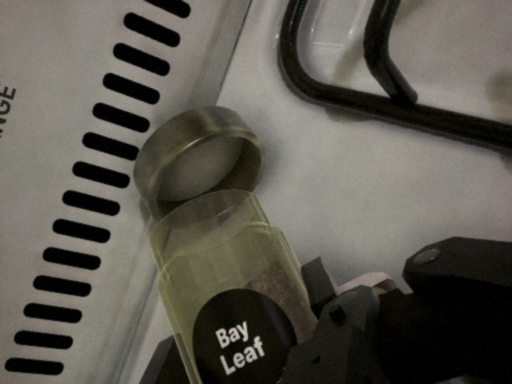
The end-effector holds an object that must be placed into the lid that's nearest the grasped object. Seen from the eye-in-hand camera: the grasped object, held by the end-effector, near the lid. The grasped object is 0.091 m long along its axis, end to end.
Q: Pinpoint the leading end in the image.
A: [206, 225]
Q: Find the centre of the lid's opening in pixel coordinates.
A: [211, 183]
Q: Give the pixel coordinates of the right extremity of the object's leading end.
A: [258, 199]
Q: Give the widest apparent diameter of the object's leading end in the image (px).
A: 118
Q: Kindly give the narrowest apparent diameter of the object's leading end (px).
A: 54
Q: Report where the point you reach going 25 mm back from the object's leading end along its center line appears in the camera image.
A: [235, 293]
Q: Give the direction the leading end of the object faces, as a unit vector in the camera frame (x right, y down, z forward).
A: [-0.41, -0.78, 0.48]
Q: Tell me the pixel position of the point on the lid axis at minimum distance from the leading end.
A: [225, 203]
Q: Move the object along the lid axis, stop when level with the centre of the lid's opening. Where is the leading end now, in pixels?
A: [192, 205]
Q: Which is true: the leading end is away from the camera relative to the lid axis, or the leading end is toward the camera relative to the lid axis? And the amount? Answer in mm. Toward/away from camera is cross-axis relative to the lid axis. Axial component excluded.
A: 4 mm away
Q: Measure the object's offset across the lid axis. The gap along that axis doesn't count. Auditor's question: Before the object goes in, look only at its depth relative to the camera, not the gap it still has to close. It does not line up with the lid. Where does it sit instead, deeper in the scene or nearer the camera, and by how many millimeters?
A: Deeper in the scene, 4 mm
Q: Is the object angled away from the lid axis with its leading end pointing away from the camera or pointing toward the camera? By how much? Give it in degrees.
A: 4° toward
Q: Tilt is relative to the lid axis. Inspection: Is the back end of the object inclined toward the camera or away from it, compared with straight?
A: The back end is inclined 4° away from the camera.
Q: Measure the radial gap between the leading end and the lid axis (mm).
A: 10
